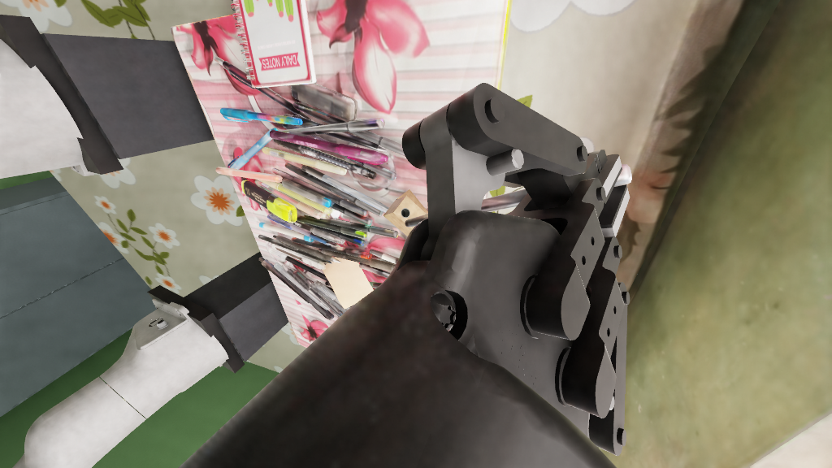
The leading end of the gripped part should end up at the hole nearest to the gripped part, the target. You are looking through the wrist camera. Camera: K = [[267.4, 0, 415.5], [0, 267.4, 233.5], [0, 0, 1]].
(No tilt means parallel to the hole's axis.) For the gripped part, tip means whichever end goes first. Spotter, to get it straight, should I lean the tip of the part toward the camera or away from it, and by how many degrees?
Away from the camera, 21°
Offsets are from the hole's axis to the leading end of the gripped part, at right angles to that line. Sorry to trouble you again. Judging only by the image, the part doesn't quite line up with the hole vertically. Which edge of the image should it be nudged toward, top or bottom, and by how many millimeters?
Top, 9.7 mm
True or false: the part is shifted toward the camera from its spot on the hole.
True
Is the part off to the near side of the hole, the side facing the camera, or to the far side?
near
